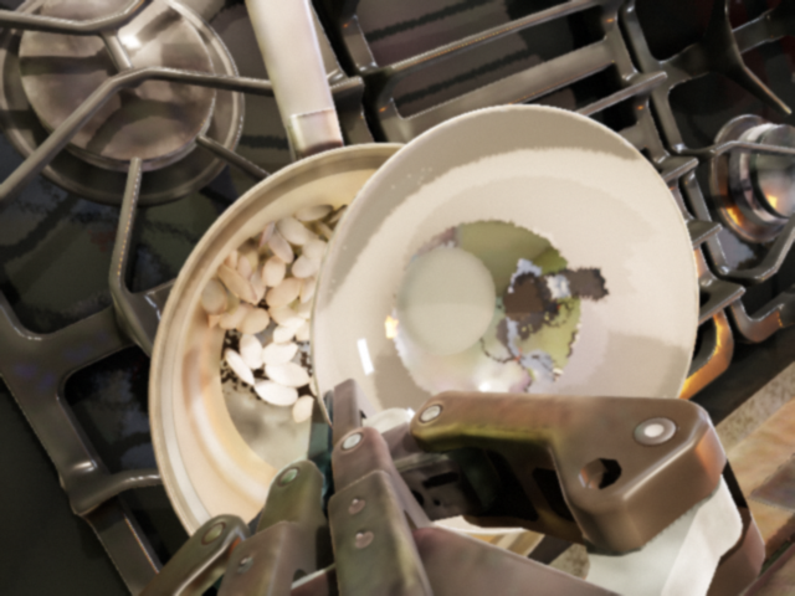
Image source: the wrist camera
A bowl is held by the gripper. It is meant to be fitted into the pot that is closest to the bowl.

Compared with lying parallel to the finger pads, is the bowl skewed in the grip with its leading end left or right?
left
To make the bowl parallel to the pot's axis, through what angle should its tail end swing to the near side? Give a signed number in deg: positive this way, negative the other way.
-3
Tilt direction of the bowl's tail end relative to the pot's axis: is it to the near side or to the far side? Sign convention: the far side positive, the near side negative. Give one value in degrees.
-3
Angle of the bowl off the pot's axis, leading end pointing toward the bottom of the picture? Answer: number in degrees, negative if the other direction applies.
-9
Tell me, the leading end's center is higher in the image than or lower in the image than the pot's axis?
higher
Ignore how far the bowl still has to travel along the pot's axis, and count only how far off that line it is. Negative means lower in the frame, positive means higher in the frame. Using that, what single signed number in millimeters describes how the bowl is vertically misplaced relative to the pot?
+31.5 mm
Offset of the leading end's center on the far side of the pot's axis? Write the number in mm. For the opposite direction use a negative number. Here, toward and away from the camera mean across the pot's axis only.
+8.0
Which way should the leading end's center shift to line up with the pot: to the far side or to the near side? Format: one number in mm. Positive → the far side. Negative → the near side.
-8.0
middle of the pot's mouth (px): (409, 381)
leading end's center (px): (445, 301)
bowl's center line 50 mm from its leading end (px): (512, 324)
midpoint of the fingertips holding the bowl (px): (349, 412)
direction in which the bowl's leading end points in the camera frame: [-0.31, -0.13, 0.94]
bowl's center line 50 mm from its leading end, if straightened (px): (522, 300)
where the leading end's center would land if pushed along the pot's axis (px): (438, 301)
